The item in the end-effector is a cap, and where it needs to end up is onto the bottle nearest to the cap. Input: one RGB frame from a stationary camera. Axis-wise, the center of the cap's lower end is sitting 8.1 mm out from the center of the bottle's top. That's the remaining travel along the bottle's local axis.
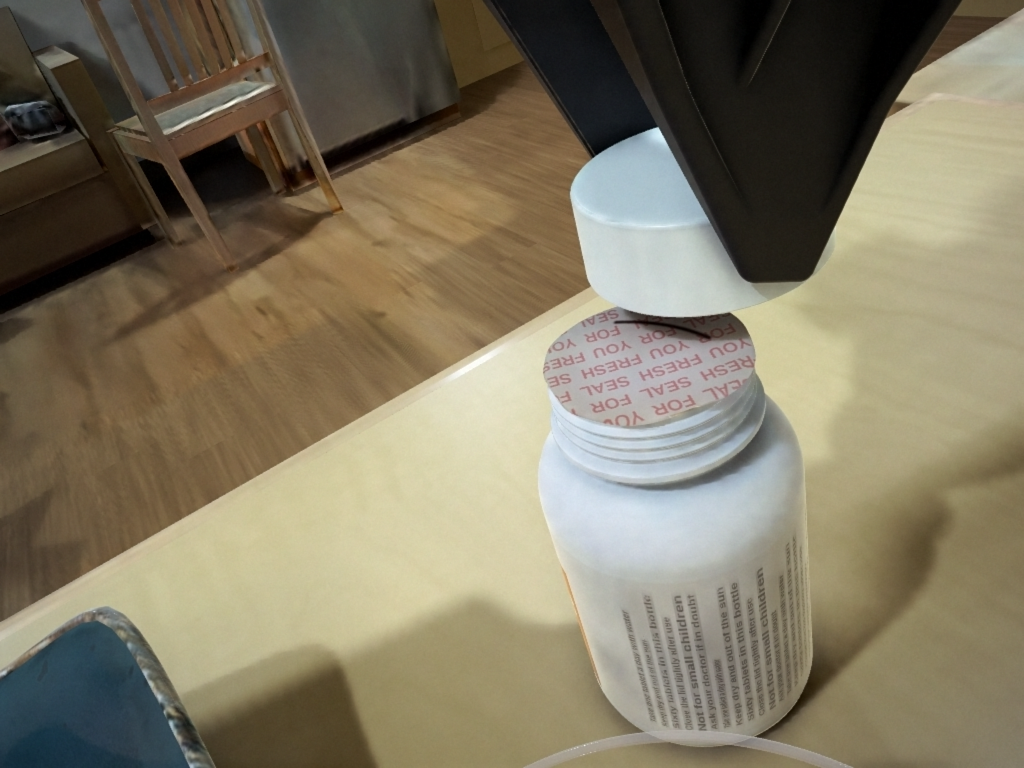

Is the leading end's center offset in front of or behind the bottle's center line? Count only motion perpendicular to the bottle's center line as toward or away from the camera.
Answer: Behind

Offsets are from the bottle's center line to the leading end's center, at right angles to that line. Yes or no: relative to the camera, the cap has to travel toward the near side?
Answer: Yes

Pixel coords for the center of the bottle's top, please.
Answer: [643, 355]

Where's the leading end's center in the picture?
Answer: [705, 250]

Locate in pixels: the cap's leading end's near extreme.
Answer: [720, 315]

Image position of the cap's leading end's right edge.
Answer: [832, 227]

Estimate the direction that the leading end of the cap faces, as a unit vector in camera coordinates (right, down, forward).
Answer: [0.25, 0.78, 0.57]

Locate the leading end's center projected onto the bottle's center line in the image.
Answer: [636, 316]

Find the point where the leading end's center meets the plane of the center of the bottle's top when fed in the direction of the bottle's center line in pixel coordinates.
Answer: [710, 287]
